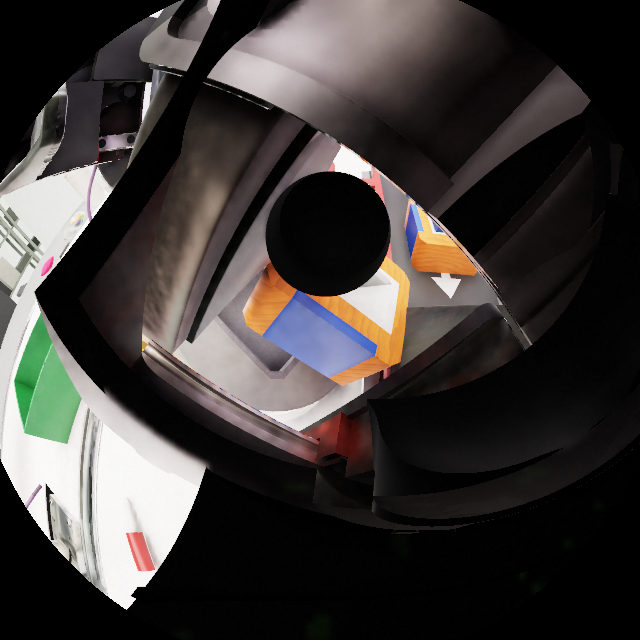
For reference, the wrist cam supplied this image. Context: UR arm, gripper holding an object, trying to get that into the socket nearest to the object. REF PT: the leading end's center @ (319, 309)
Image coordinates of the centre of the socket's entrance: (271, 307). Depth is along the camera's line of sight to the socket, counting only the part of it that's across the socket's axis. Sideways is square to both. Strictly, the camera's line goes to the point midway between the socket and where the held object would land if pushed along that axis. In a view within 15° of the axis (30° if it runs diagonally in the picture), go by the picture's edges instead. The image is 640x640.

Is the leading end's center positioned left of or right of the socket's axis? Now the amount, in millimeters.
right, 21.1 mm

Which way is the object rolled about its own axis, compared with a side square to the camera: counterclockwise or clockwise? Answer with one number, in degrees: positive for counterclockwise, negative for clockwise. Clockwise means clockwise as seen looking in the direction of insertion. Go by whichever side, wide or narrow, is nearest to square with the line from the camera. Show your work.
Across its leading end, its midline runs from (269, 275) to (364, 341)
Square to the camera, that would run from (278, 267) to (359, 352)
So it's rolled about 16° counterclockwise
Final answer: 16

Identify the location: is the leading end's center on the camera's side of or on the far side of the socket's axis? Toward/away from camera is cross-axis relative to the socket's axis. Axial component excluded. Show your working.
Leading end at (319, 309), socket at (271, 307)
Gap along the axis ≈ 31.1 mm
Pushed straight in, it lands at (292, 334)
Its miss has a component of 6.6 px towards the camera
Scale that way ≈ 1.28 px/mm
Offset = 6.6 / 1.28 = 5.2 mm
Final answer: camera's side

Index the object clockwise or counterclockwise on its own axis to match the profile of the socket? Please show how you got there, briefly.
Across its leading end, its midline runs from (269, 275) to (364, 341)
Matched to the socket, that would run from (277, 267) to (360, 351)
So it's rolled about 14° counterclockwise
Final answer: clockwise

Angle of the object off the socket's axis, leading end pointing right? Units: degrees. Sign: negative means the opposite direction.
0

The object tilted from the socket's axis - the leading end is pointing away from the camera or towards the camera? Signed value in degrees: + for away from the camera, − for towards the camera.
3

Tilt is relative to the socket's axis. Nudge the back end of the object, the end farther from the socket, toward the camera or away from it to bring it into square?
Away from it
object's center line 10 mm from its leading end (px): (329, 300)
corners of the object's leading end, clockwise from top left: (294, 244), (374, 304), (350, 390), (236, 319)
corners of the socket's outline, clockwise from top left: (199, 295), (268, 254), (330, 316), (277, 377)
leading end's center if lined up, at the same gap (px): (293, 277)
